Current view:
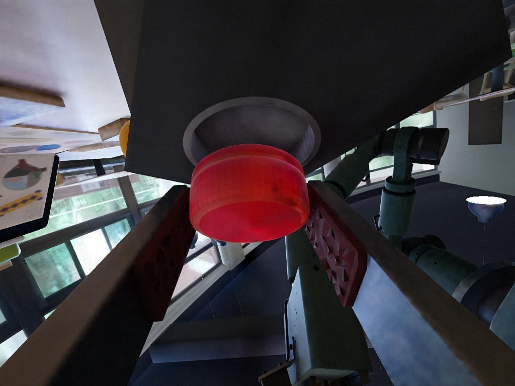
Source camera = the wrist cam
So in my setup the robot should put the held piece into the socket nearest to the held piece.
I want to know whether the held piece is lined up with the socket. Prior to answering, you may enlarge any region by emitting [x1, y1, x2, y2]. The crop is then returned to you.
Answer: [140, 30, 390, 280]
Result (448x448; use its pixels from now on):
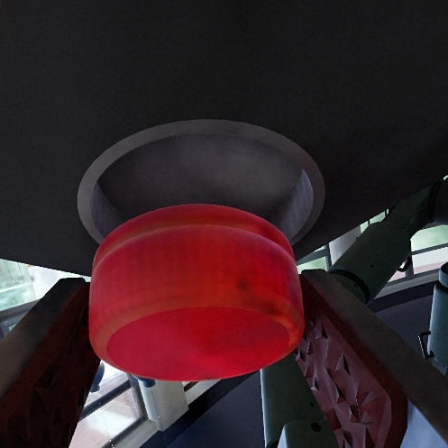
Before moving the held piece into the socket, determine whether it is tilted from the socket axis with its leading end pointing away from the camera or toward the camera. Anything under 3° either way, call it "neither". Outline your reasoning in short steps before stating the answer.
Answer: If it were straight, the held piece would be seen about 64° from end-on
It's seen about 55° from end-on
Its back end leans 64 - 55 = 9° toward the camera, so its leading end points away from the camera
Answer: Away
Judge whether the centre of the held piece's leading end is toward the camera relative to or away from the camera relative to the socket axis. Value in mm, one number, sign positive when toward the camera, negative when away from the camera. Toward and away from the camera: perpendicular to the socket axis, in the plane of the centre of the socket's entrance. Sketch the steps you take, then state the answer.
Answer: Leading end at [195, 275], socket at [203, 220]
Gap along the axis ≈ 7.9 mm
Pushed straight in, it lands at [193, 243]
Its miss has a component of 21.9 px away from the camera
Scale that way ≈ 2.67 px/mm
Offset = 21.9 / 2.67 = 8.2 mm
Answer: -8.2
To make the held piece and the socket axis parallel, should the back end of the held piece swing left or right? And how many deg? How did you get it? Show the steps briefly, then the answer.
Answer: Leading end at [195, 275]
10 mm back along its center line: [197, 317]
If it were straight, that would be at [197, 320]
The difference has a component of 0.4 px right
At about 5.05 px/mm, that's 0.4 / 5.05 = 0.1 mm
Its back end leans asin(0.1 / 10) = 1° that way, so its leading end points left
Answer: Left, 1°
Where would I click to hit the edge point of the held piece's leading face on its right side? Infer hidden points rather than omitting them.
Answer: [291, 269]
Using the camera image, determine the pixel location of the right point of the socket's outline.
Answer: [309, 215]
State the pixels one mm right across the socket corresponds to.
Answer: 5.0
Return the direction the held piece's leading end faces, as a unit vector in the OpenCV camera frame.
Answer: [-0.07, -0.84, 0.53]
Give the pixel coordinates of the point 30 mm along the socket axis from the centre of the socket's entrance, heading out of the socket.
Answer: [212, 372]
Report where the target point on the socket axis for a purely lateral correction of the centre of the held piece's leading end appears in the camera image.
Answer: [205, 255]
